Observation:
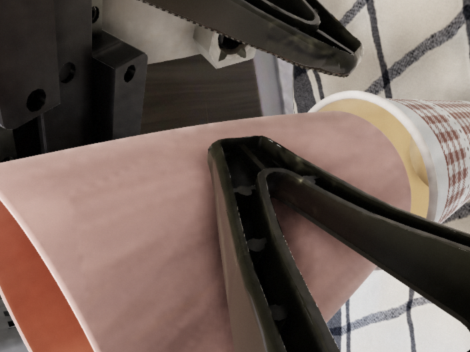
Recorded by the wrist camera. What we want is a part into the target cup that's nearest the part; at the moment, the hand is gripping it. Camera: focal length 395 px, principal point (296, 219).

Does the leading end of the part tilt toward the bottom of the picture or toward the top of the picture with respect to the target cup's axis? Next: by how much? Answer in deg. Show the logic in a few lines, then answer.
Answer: Leading end at (342, 187)
50 mm back along its center line: (247, 236)
If it were straight, that would be at (237, 224)
The difference has a component of 15.0 px toward the bottom of the picture
At about 3.29 px/mm, that's 15.0 / 3.29 = 4.6 mm
Its back end leans asin(4.6 / 50) = 5° that way, so its leading end points toward the top of the picture
Answer: Up, 5°
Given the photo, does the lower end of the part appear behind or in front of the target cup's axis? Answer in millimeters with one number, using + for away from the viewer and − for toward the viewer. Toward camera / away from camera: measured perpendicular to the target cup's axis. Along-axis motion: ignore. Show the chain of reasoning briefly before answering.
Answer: Leading end at (342, 187), target cup at (350, 186)
Gap along the axis ≈ 7.5 mm
Pushed straight in, it lands at (354, 183)
Its miss has a component of 5.1 px toward the viewer
Scale that way ≈ 1.9 px/mm
Offset = 5.1 / 1.9 = 2.7 mm
Answer: -2.7
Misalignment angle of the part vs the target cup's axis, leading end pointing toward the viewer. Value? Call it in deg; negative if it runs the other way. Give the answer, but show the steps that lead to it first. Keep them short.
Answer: If it were straight, the part would be seen about 42° from end-on
It's seen about 40° from end-on
Its back end leans 42 - 40 = 2° toward the viewer, so its leading end points away from the viewer
Answer: -2
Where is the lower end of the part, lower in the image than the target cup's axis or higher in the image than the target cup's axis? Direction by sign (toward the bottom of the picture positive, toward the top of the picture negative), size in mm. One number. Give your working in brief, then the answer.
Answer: Leading end at (342, 187), target cup at (350, 186)
Gap along the axis ≈ 7.5 mm
Pushed straight in, it lands at (354, 183)
Its miss has a component of 1.2 px toward the top of the picture
Scale that way ≈ 2.49 px/mm
Offset = 1.2 / 2.49 = 0.5 mm
Answer: -0.5
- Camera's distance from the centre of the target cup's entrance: 16.2 cm
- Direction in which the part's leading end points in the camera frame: [0.65, -0.35, 0.67]
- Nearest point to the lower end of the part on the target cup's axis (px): (338, 190)
